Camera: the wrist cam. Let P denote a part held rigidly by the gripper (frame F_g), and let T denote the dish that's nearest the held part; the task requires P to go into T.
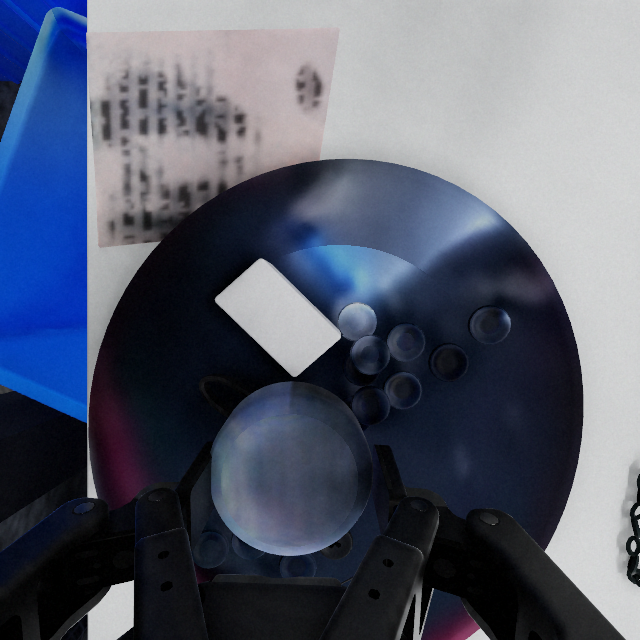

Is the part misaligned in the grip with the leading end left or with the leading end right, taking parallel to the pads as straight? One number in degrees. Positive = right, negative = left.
-1

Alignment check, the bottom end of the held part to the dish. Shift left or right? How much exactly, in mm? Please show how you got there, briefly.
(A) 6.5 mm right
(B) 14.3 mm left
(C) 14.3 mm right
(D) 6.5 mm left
Leading end at (292, 453), dish at (328, 430)
Gap along the axis ≈ 12.7 mm
Pushed straight in, it lands at (295, 442)
Its miss has a component of 29.7 px left
Scale that way ≈ 2.08 px/mm
Offset = 29.7 / 2.08 = 14.3 mm
Answer: C

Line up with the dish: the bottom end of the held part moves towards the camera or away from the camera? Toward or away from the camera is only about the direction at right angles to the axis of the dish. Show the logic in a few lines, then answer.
Leading end at (292, 453), dish at (328, 430)
Gap along the axis ≈ 12.7 mm
Pushed straight in, it lands at (295, 442)
Its miss has a component of 18.8 px away from the camera
Scale that way ≈ 2.04 px/mm
Offset = 18.8 / 2.04 = 9.2 mm
Answer: towards

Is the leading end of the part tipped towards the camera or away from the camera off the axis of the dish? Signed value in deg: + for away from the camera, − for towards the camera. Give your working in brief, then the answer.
If it were straight, the part would be seen about 24° from end-on
It's seen about 25° from end-on
Its rear end leans 25 - 24 = 1° away from the camera, so its leading end points towards the camera
Answer: -1

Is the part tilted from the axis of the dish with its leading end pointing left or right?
left

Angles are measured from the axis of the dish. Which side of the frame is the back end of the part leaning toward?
Right

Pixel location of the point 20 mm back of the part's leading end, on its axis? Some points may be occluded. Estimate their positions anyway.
(288, 475)

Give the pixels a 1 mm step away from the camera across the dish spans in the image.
2.0

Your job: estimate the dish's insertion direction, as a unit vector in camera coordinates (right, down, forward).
[0.05, -0.04, 1.00]

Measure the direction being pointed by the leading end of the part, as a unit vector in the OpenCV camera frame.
[0.00, -0.06, 1.00]

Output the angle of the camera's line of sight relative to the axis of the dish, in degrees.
20°

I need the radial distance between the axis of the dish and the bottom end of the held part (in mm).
17.0 mm
